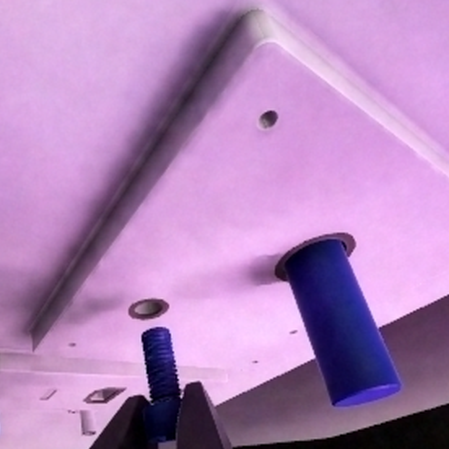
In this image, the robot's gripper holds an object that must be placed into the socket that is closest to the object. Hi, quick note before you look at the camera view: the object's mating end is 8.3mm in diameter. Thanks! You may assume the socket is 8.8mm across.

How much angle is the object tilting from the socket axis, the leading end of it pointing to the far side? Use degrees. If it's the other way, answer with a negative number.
-1
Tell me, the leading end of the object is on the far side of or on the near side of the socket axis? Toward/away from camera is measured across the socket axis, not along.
near side
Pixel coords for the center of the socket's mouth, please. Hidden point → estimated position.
[148, 309]
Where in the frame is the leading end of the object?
[155, 333]
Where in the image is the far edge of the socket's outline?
[149, 316]
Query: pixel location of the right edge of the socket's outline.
[162, 306]
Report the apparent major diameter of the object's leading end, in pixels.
30
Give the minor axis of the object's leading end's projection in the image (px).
12
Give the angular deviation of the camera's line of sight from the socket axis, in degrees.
61
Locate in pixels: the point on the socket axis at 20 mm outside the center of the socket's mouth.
[159, 370]
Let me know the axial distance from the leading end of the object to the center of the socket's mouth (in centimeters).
1.27
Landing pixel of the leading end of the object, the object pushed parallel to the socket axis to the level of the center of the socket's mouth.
[148, 293]
